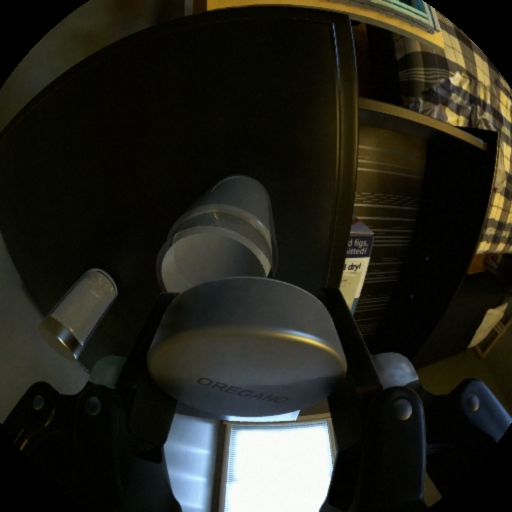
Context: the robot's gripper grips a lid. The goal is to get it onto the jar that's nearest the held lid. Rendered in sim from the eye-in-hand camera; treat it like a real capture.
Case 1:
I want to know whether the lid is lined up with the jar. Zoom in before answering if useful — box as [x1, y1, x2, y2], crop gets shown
[110, 130, 400, 420]
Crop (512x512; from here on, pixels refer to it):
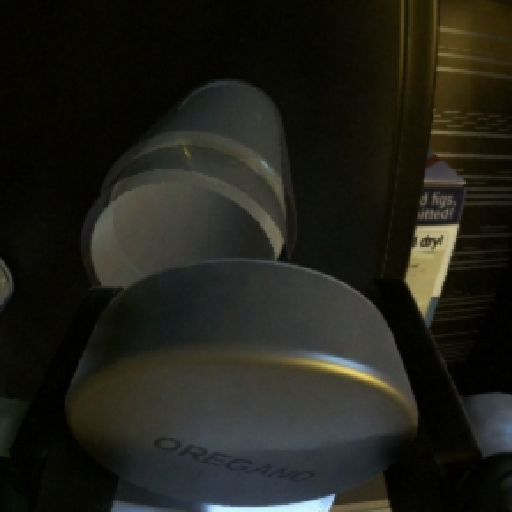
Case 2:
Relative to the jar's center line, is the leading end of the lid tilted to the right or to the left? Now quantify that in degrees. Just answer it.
1.3 deg left
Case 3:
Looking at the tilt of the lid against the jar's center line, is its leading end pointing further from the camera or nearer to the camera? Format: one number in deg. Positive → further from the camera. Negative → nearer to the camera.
0.4
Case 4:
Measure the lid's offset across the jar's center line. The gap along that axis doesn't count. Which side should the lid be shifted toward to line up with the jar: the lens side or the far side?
the lens side
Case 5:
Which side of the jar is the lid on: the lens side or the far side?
the far side
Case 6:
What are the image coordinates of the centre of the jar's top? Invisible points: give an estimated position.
(192, 235)
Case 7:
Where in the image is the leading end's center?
(242, 378)
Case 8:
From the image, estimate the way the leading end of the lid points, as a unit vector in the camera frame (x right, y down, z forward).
[0.00, -0.50, 0.86]
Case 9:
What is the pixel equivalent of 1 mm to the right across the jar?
4.8
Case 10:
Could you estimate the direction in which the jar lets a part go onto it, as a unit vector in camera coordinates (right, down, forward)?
[0.02, -0.50, 0.86]
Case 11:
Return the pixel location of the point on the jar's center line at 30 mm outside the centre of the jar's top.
(159, 345)
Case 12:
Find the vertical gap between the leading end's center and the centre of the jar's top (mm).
31.8
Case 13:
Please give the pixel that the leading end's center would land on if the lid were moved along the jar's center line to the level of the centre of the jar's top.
(250, 255)
